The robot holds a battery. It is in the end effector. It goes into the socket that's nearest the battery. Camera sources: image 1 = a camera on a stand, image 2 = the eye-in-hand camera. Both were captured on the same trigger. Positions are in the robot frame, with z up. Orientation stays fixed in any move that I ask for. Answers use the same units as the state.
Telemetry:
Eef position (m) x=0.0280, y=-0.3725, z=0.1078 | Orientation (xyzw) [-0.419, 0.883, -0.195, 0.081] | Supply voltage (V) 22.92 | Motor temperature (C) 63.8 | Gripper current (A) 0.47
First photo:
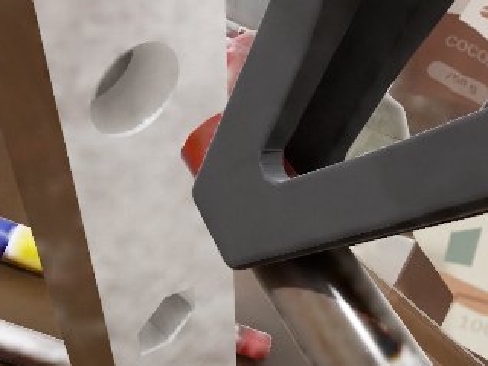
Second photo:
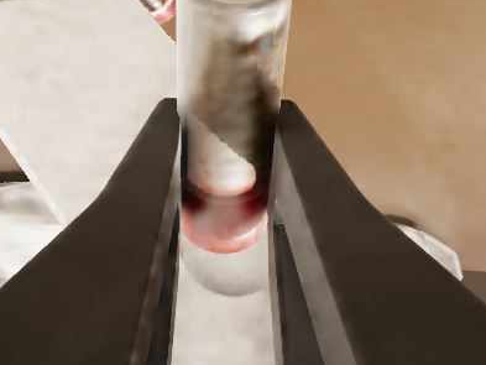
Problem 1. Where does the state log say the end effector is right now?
x=0.0280, y=-0.3725, z=0.1078
